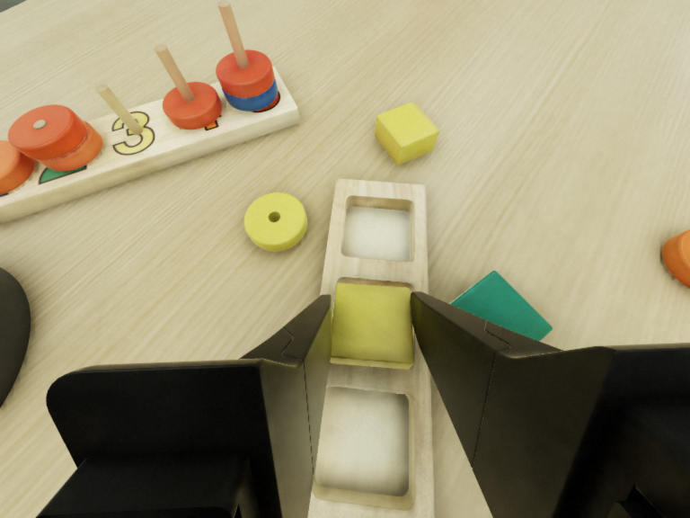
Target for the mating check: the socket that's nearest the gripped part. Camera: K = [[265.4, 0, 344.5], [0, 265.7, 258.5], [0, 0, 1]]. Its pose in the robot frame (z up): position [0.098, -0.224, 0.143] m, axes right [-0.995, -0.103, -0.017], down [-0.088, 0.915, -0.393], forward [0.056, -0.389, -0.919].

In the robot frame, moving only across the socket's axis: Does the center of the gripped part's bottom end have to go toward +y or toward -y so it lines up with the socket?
-y
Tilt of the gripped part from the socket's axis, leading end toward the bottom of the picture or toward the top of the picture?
Down
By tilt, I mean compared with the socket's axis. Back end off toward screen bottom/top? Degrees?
Toward screen top, 11.0°
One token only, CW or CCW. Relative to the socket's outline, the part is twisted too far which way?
CCW
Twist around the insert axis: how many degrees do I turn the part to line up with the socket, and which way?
1.7°, clockwise
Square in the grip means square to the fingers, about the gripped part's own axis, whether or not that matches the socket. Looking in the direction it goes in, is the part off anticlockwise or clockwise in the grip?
clockwise
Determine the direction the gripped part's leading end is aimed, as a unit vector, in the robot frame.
[0.00, 0.19, -0.98]
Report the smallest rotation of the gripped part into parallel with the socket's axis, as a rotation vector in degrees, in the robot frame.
[-11, 0, 0]
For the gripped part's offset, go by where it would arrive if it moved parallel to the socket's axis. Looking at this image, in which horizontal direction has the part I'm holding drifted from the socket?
To the left.
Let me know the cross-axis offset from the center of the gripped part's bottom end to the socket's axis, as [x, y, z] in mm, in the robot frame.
[-1.8, -6.7, 0.0]
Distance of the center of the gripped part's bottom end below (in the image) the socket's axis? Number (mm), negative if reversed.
6
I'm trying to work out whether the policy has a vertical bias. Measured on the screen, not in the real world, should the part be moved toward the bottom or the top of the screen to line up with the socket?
Top
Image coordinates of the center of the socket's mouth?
(373, 318)
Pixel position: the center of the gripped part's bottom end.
(370, 328)
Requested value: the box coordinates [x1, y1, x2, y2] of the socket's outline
[326, 275, 414, 367]
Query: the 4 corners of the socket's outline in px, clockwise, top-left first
(336, 275), (414, 283), (414, 367), (326, 357)
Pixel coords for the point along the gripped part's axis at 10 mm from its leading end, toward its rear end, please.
(372, 319)
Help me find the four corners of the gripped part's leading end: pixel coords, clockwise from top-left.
(336, 293), (405, 297), (409, 370), (329, 363)
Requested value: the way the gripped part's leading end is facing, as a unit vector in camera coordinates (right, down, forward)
[-0.01, 0.56, 0.83]
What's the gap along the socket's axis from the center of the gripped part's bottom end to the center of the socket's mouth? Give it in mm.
Unclear from nearly end-on: about 6 to 20 mm. A side view would help.
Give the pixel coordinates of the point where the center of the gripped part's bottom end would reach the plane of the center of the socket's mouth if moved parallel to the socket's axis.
(368, 332)
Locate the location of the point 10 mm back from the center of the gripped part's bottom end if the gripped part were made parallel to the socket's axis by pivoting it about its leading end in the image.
(371, 324)
